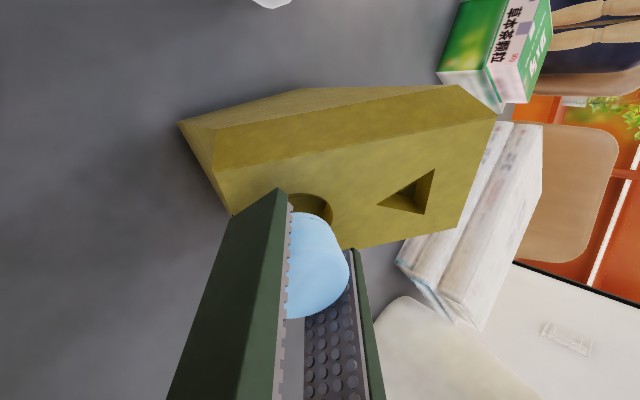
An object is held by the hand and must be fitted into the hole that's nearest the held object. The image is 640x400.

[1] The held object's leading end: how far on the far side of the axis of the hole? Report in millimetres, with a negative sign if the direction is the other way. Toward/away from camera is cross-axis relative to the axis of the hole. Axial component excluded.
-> -5

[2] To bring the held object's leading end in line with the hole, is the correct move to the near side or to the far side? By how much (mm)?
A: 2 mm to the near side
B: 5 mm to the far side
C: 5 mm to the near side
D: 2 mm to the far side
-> B

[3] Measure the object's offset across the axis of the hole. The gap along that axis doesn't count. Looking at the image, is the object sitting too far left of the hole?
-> Yes

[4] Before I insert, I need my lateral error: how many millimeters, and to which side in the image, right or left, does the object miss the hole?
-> 3 mm, left

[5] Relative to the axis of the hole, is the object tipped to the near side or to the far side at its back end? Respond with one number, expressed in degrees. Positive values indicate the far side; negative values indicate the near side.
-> -11

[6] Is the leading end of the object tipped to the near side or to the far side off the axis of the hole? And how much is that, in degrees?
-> 11 degrees to the far side

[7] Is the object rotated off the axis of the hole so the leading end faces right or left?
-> left

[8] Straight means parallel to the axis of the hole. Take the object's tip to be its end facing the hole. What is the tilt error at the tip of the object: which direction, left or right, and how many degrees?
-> Left, 5°

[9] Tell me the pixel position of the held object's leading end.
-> (292,247)

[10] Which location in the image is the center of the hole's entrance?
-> (295,221)

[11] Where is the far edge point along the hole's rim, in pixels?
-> (299,245)

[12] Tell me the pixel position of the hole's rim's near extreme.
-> (291,193)

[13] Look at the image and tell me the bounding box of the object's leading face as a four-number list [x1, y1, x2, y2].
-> [247, 211, 333, 279]

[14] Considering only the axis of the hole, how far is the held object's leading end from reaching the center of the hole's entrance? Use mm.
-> 17 mm

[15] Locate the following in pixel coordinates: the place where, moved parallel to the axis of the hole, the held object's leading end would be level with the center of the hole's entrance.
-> (286,214)
